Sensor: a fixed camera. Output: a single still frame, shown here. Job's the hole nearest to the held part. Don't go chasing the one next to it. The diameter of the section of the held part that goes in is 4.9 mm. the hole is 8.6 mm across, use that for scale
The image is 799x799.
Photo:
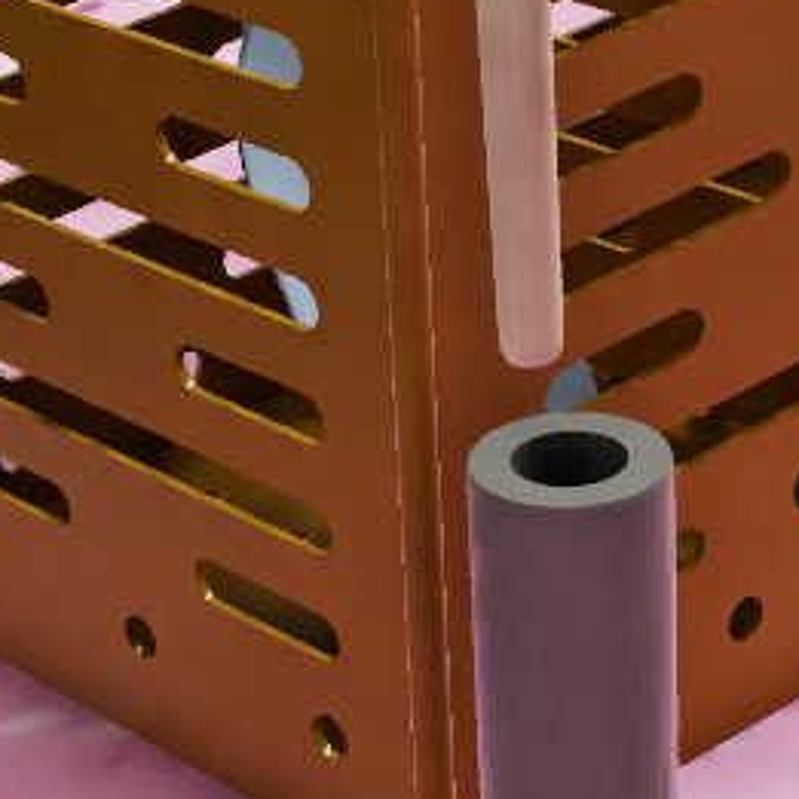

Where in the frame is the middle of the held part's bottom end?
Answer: x=532, y=357
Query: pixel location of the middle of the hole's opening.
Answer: x=569, y=458
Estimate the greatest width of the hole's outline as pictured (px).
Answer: 120 px
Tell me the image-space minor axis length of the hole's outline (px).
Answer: 56 px
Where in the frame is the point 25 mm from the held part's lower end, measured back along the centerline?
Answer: x=515, y=46
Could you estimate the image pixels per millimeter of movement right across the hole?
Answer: 13.8
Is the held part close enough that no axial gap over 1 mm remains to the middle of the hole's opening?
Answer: no
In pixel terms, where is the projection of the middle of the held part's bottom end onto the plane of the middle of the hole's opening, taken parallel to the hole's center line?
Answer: x=536, y=476
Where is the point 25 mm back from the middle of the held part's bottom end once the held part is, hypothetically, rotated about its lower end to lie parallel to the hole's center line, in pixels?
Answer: x=521, y=34
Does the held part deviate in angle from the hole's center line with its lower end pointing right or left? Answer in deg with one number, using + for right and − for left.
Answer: 0.9
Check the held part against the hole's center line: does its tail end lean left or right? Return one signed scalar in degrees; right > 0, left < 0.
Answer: -0.9
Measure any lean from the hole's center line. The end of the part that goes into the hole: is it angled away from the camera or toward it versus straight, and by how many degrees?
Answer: Away from the camera, 4.3°
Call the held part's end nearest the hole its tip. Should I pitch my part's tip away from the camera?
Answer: No.
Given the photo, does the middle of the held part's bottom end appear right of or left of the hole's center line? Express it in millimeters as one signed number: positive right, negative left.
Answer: -2.4
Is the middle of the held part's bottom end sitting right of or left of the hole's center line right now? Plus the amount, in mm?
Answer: left, 2.4 mm
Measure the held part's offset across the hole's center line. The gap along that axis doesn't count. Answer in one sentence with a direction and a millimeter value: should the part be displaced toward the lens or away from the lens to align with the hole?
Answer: It should be displaced 2.6 mm away from the lens.
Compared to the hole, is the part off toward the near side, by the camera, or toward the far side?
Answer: Toward the near side, 2.6 mm.
